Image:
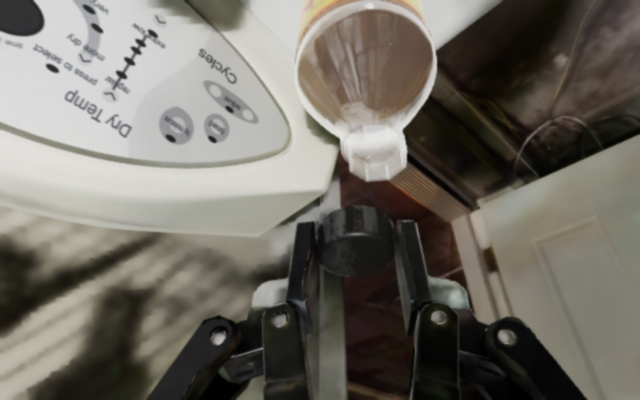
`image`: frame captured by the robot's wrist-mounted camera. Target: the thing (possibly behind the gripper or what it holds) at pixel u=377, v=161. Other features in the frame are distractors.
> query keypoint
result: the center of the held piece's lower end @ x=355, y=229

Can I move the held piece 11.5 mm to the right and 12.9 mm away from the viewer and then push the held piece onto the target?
Not yet. That move goes the wrong way. Shift the held piece 11.5 mm to the right and 12.9 mm toward the viewer. Then guide it straight on.
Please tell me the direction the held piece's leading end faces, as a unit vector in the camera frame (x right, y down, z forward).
[0.01, -0.75, 0.66]
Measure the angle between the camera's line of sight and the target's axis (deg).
44.5
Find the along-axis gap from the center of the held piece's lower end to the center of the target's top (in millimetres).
23.4
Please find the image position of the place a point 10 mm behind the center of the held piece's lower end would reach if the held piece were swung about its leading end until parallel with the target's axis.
x=356, y=250
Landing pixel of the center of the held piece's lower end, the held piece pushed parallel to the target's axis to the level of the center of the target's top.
x=352, y=185
